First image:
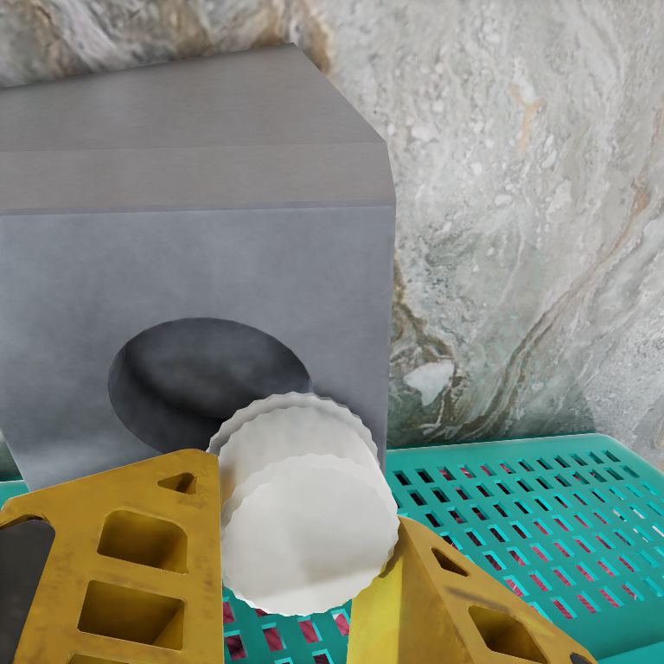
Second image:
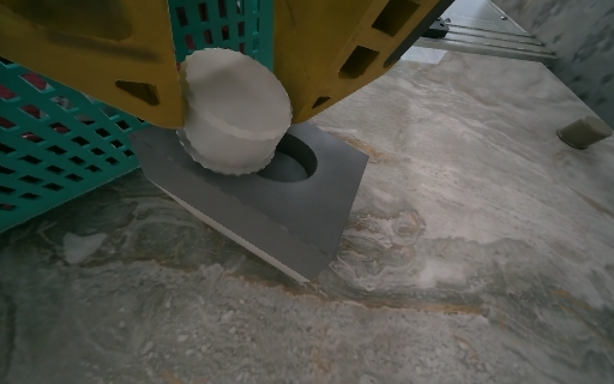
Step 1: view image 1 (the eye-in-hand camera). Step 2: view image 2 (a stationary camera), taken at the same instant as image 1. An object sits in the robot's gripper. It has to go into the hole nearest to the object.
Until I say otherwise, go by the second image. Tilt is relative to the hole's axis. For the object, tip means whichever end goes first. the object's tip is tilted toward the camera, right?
no

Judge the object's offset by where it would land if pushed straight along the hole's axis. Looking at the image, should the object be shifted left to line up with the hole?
No

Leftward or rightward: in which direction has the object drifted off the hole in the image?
Leftward

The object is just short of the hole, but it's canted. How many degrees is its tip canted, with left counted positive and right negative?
+11°

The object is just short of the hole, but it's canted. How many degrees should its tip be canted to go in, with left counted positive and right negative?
-11°

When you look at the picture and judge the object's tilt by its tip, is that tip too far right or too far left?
The tip is too far left.

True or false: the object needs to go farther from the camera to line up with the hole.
True

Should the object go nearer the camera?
No
